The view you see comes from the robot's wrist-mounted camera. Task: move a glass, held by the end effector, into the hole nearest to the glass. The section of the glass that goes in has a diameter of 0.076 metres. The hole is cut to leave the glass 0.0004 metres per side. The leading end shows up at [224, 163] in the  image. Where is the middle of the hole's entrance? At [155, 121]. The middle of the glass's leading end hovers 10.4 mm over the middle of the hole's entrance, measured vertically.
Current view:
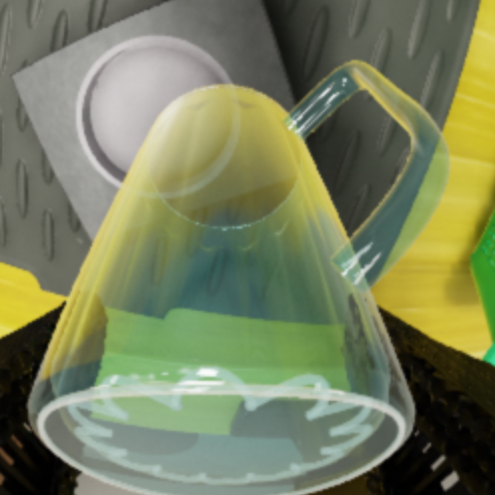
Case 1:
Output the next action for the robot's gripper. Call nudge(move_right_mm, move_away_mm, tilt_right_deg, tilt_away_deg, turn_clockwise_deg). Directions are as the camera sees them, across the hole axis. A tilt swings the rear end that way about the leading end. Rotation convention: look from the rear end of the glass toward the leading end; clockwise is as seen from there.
nudge(-37.4, -8.0, 0, -4, 0)
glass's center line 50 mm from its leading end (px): [223, 223]
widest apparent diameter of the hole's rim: 153 px
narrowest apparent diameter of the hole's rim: 147 px
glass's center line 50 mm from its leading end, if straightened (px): [226, 214]
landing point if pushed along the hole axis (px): [224, 155]
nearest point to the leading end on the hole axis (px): [151, 127]
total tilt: 4 degrees
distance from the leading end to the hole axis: 38 mm
